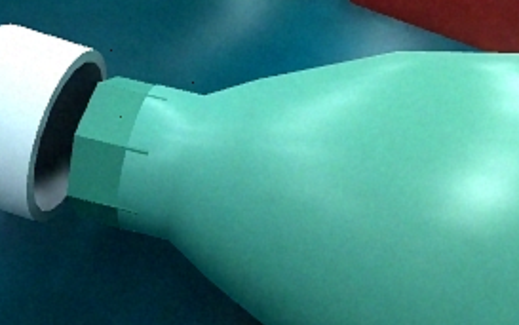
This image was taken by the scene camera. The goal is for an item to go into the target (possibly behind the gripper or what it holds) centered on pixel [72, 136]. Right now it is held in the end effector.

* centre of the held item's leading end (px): (98, 145)
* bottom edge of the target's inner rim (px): (47, 211)
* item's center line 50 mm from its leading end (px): (387, 216)
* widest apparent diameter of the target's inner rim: 156 px
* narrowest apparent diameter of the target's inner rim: 50 px
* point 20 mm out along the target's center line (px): (183, 172)
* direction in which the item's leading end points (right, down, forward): [-0.97, -0.24, 0.06]
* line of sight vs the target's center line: 72°
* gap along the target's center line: 5 mm
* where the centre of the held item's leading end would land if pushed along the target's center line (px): (73, 137)
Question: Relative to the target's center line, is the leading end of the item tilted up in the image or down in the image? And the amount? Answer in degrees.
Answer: down, 4°
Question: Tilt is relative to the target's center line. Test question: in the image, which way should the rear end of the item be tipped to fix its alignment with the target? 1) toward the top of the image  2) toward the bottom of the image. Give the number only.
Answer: 2
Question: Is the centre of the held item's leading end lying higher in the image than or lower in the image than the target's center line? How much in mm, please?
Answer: 0 mm
